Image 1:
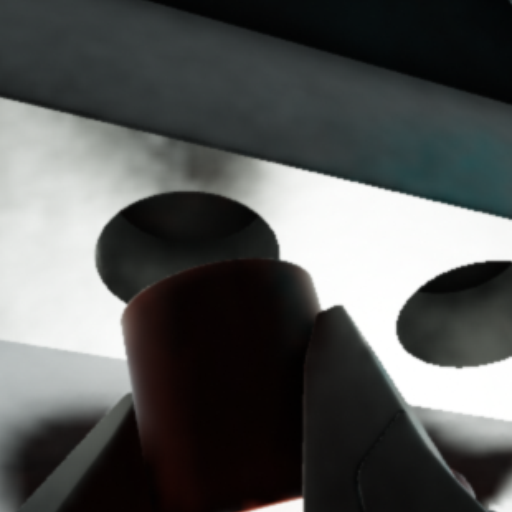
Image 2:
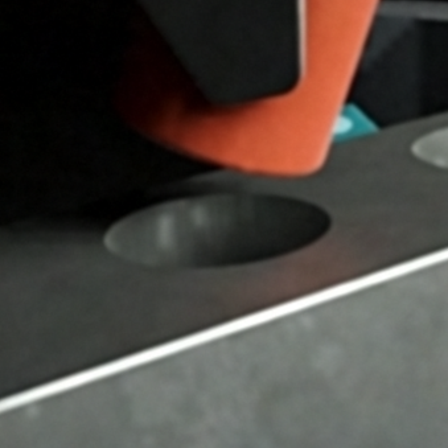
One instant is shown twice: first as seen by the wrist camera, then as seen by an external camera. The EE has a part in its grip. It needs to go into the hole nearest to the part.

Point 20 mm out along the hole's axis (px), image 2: [205, 76]
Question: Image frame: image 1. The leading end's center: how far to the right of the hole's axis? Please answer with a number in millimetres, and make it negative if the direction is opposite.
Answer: 5
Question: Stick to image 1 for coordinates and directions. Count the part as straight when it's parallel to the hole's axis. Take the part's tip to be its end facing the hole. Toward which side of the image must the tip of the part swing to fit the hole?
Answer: Right
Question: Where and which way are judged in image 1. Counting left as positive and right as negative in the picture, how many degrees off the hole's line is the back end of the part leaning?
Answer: -12°
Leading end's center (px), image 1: [217, 300]
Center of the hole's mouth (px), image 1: [188, 260]
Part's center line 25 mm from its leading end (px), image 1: [255, 468]
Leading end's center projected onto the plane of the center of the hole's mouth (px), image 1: [217, 247]
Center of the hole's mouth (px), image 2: [218, 227]
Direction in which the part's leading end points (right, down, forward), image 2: [-0.31, 0.89, 0.34]
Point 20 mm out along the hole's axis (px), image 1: [185, 360]
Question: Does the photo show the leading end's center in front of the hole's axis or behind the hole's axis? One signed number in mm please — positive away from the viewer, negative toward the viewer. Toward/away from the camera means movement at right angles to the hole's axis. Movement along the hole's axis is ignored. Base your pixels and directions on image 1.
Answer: -3
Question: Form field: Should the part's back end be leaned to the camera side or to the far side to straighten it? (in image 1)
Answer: The back end should be leaned 19° to the camera side.
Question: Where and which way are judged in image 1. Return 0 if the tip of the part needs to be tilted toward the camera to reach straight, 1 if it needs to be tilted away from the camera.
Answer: 1
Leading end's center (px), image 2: [217, 133]
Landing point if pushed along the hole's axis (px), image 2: [224, 214]
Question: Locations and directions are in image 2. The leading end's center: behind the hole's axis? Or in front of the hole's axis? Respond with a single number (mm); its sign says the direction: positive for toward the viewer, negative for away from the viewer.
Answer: -5
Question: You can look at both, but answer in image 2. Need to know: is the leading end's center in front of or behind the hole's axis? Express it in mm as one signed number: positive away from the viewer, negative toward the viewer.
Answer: 5
